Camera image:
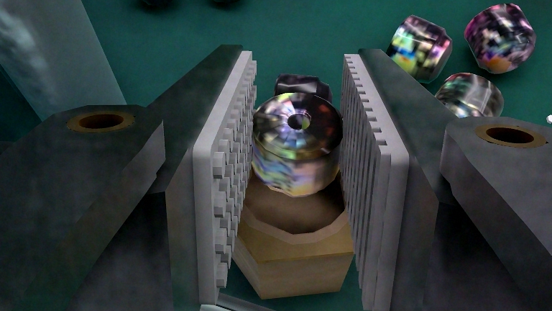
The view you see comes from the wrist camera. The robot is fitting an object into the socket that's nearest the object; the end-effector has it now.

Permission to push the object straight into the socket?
Not yet. Tilt the object's top 11° toward the camera, pivoting on its leading end. Then push it straight in.
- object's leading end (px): [294, 173]
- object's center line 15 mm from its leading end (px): [298, 127]
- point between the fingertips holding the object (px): [298, 106]
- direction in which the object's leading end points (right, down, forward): [-0.02, 0.65, 0.76]
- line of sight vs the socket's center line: 27°
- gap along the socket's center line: 2.6 mm
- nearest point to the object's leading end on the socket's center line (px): [296, 176]
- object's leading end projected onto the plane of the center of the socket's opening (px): [294, 179]
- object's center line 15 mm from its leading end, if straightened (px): [296, 139]
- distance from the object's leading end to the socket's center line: 0.8 mm
